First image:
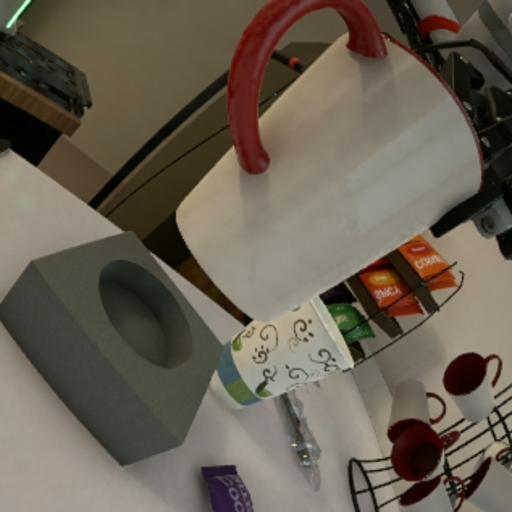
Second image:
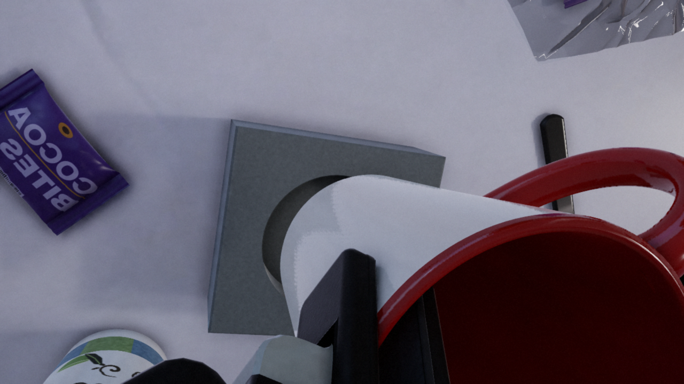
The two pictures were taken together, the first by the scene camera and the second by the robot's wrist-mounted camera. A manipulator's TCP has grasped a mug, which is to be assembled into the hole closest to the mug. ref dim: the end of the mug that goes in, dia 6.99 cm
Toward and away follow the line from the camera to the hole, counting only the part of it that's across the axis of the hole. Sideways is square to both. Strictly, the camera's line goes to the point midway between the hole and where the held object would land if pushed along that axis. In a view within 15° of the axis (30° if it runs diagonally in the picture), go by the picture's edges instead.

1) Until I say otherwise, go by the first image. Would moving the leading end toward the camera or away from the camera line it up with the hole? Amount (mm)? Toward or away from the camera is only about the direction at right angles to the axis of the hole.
away, 11.6 mm
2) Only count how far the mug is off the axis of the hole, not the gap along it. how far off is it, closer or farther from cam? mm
closer, 11.6 mm
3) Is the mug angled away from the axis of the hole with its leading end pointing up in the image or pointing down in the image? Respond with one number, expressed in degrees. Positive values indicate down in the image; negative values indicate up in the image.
2
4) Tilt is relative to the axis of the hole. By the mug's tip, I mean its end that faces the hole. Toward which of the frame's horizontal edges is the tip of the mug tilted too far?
Toward the bottom edge
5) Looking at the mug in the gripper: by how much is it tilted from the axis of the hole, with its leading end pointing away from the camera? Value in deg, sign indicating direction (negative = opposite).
1
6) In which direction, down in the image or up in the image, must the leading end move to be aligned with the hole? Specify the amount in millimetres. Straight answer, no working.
up, 3.8 mm
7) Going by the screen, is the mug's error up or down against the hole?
The error is down on the screen.
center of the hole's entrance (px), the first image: (150, 311)
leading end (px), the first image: (227, 262)
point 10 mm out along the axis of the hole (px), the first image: (162, 301)
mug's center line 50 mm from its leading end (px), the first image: (313, 192)
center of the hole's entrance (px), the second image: (333, 245)
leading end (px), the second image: (362, 256)
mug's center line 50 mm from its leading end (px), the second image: (415, 307)
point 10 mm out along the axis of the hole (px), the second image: (338, 251)
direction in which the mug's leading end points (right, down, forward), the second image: [-0.28, -0.20, 0.94]
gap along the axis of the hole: 54.3 mm
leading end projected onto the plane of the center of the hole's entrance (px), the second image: (331, 221)
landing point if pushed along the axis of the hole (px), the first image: (145, 323)
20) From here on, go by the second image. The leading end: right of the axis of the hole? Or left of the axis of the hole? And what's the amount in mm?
left, 1.1 mm
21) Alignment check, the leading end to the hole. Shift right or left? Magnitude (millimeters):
right, 1.1 mm
